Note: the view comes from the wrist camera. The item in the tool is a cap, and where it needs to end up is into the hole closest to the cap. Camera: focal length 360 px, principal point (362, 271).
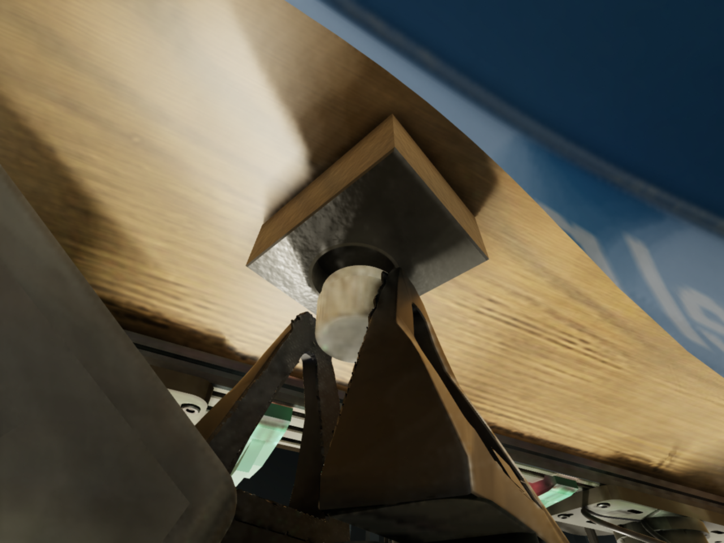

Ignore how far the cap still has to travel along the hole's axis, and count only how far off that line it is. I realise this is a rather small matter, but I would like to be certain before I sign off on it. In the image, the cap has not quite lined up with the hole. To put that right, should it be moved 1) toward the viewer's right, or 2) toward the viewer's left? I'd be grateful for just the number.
2
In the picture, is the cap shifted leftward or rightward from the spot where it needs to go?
It's shifted rightward.
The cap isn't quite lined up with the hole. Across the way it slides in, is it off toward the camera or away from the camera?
away
